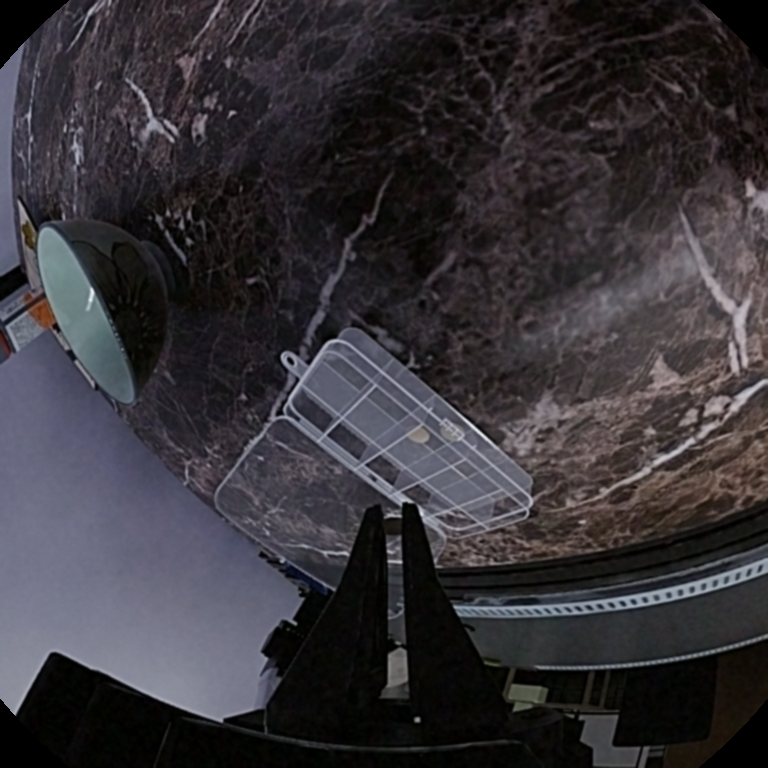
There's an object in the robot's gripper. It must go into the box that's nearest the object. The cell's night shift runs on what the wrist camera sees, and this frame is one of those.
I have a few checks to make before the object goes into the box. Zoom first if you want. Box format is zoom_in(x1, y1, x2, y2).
zoom_in(340, 380, 520, 560)
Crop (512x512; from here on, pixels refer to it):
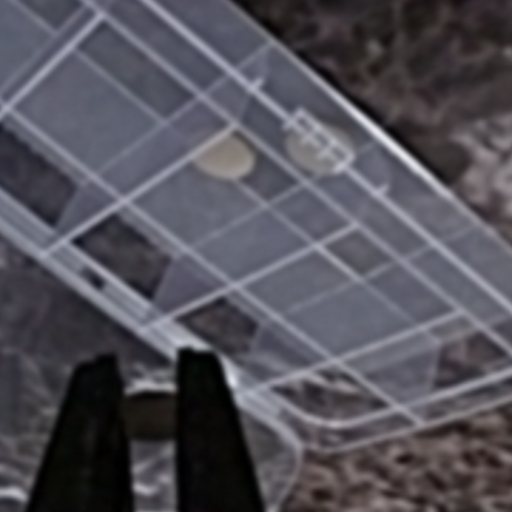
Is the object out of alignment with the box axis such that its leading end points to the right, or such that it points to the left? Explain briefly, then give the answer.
Leading end at [153, 397]
10 mm back along its center line: [154, 464]
If it were straight, that would be at [126, 458]
The difference has a component of 28.5 px to the right
At about 7.57 px/mm, that's 28.5 / 7.57 = 3.8 mm
Its back end leans asin(3.8 / 10) = 22° that way, so its leading end points to the left
=> left
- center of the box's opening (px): [236, 213]
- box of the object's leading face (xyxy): [110, 379, 197, 414]
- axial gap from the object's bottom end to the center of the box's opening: 35.1 mm
